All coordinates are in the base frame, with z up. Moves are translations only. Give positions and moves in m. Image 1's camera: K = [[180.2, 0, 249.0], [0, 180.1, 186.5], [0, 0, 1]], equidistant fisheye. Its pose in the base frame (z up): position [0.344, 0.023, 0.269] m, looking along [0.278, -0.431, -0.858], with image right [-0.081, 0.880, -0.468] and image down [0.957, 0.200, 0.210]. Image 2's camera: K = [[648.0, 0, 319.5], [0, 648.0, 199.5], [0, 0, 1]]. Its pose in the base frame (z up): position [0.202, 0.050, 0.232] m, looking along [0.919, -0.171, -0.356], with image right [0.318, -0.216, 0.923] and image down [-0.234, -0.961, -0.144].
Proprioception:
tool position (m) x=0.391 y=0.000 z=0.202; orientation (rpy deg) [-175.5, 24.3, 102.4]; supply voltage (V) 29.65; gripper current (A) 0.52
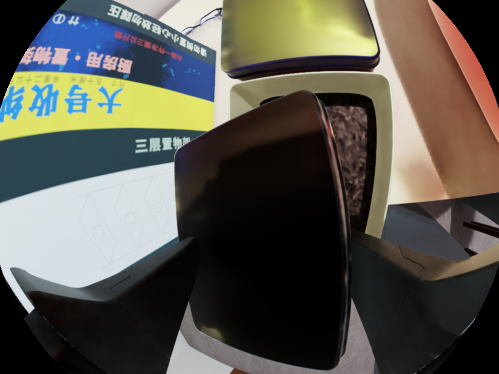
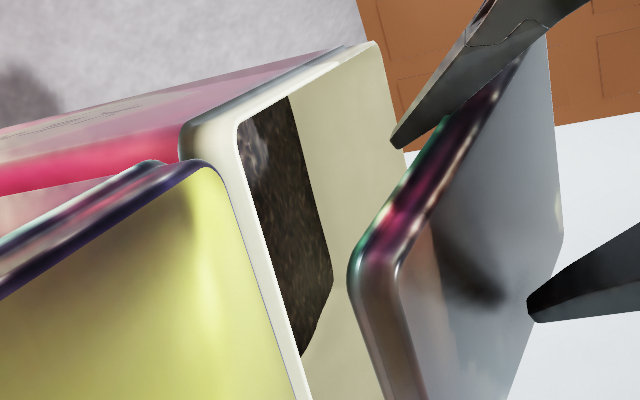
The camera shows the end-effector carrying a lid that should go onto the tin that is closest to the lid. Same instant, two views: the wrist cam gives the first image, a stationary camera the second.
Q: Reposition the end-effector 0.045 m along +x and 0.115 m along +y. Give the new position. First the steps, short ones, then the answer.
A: Now at x=0.391 y=0.000 z=0.202
Move by x=0.045 y=0.115 z=0.000
x: 0.391 + 0.045 = 0.436
y: 0.000 + 0.115 = 0.115
z: 0.202 + 0.000 = 0.202
=> x=0.436 y=0.115 z=0.202

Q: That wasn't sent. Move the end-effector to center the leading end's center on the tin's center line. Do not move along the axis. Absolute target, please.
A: x=0.364 y=0.017 z=0.202
